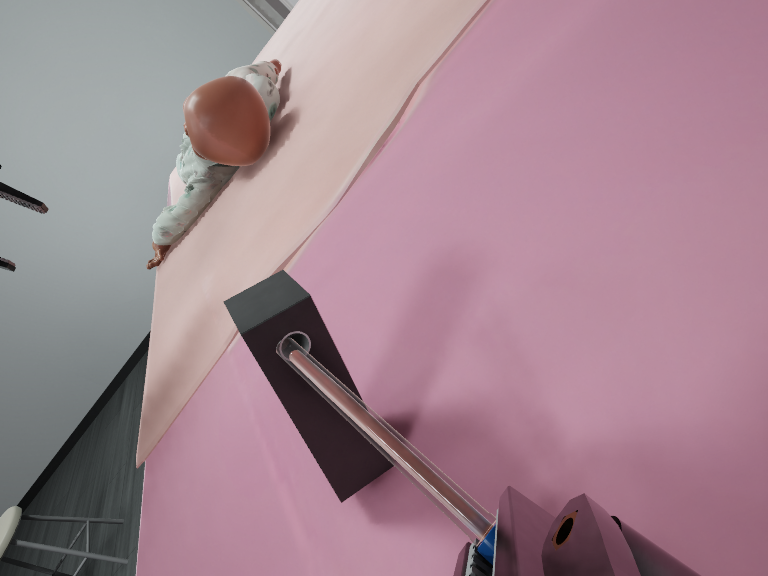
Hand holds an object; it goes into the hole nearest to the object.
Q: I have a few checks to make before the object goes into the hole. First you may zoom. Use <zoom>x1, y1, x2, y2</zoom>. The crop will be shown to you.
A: <zoom>240, 270, 370, 400</zoom>
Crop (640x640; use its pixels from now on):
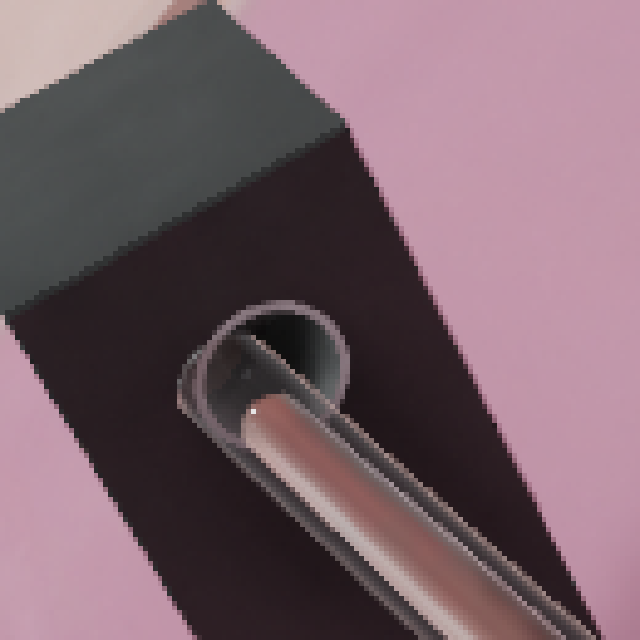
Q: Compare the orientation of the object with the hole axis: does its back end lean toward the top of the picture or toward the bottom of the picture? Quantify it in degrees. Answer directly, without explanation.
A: Down, 22 degrees
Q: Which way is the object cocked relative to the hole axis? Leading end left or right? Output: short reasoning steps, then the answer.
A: Leading end at (211, 366)
20 mm back along its center line: (409, 548)
If it were straight, that would be at (296, 488)
The difference has a component of 125.8 px right
At about 15.9 px/mm, that's 125.8 / 15.9 = 7.9 mm
Its back end leans asin(7.9 / 20) = 23° that way, so its leading end points left
Answer: Left
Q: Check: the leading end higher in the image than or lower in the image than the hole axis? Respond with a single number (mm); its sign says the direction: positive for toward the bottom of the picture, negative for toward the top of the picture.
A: -3.9
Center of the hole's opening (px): (272, 376)
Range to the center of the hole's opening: 17.7 cm
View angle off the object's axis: 58 degrees
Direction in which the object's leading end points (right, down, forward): [-0.72, -0.53, 0.45]
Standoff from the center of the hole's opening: 5.3 mm
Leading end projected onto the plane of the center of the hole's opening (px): (191, 338)
